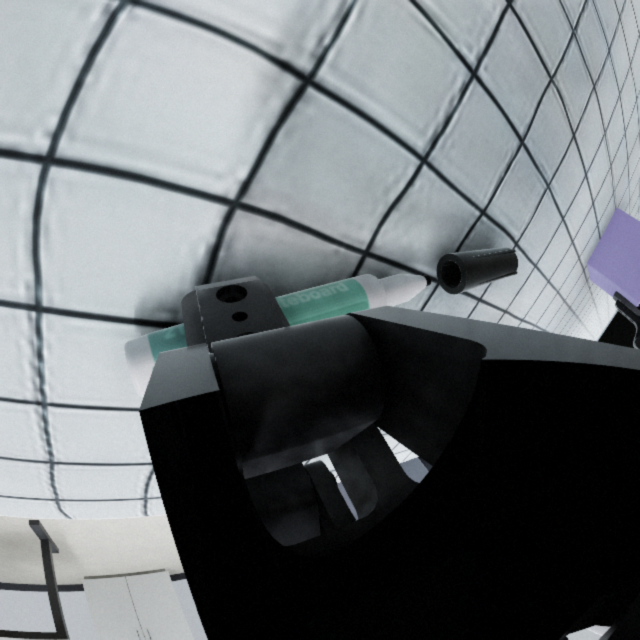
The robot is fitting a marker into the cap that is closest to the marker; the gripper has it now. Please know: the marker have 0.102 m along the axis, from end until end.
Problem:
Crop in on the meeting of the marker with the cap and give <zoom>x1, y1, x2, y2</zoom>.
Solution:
<zoom>360, 230, 470, 340</zoom>
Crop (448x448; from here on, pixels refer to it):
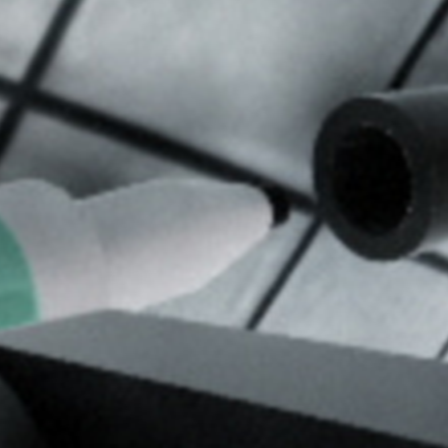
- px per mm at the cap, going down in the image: 10.7
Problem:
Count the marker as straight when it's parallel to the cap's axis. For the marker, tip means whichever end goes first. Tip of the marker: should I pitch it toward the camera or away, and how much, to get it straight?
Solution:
Toward, 3°
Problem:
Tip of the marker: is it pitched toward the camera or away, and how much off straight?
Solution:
Away, 3°
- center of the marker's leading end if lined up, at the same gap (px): [304, 195]
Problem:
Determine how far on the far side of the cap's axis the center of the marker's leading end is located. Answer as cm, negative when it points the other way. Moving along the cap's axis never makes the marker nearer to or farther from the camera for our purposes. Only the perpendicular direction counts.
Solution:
+0.40
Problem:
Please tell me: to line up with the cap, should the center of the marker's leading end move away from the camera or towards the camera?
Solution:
towards
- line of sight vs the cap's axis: 42°
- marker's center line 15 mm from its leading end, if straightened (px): [152, 234]
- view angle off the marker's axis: 44°
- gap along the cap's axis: 0.91 cm
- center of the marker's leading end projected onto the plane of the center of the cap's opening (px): [341, 189]
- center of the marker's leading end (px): [275, 205]
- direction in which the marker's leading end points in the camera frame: [0.85, -0.27, 0.45]
